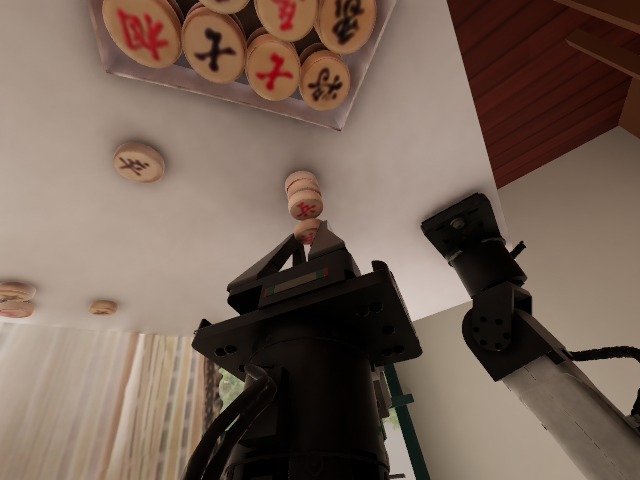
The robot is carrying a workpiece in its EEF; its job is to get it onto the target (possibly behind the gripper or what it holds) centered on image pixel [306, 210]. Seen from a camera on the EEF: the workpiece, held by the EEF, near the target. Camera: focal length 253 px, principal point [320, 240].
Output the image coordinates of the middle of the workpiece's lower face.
[309, 226]

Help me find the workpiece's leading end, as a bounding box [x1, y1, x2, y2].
[293, 217, 325, 235]

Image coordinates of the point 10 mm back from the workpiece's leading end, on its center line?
[311, 237]

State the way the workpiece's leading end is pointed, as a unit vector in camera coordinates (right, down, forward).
[-0.19, -0.85, 0.49]

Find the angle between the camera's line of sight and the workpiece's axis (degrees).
57 deg

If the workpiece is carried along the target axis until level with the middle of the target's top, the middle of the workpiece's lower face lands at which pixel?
[309, 224]

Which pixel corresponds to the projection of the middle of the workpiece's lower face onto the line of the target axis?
[307, 213]

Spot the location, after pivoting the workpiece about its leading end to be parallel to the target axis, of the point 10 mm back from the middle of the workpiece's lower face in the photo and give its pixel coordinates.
[311, 236]

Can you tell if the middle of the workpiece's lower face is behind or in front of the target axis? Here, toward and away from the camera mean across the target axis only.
Behind

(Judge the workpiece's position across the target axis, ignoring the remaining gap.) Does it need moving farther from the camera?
No.

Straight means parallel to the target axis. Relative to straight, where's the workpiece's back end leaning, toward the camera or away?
It's leaning away from the camera.

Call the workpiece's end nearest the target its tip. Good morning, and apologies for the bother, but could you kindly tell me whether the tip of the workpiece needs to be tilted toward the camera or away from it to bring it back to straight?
Away
